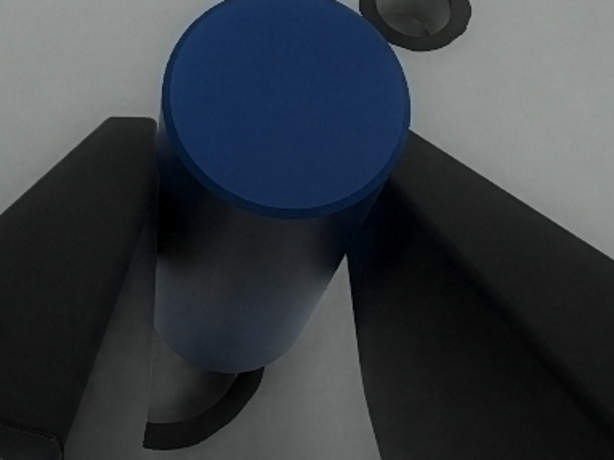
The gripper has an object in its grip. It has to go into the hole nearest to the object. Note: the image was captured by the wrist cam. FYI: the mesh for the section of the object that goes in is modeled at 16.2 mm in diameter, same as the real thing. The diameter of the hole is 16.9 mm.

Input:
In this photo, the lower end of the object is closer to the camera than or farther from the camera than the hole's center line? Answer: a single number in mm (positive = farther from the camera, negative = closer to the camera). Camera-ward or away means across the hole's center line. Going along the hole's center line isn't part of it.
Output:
3.9
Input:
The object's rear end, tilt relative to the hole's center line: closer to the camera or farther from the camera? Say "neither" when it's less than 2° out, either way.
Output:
Closer
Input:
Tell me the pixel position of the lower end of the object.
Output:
(227, 288)
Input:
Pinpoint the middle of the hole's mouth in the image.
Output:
(159, 336)
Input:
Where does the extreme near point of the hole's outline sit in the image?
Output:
(139, 421)
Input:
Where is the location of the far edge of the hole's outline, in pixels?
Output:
(178, 256)
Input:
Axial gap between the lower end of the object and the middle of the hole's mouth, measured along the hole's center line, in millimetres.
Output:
7.5 mm
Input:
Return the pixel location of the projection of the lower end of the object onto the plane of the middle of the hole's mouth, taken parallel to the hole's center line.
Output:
(221, 312)
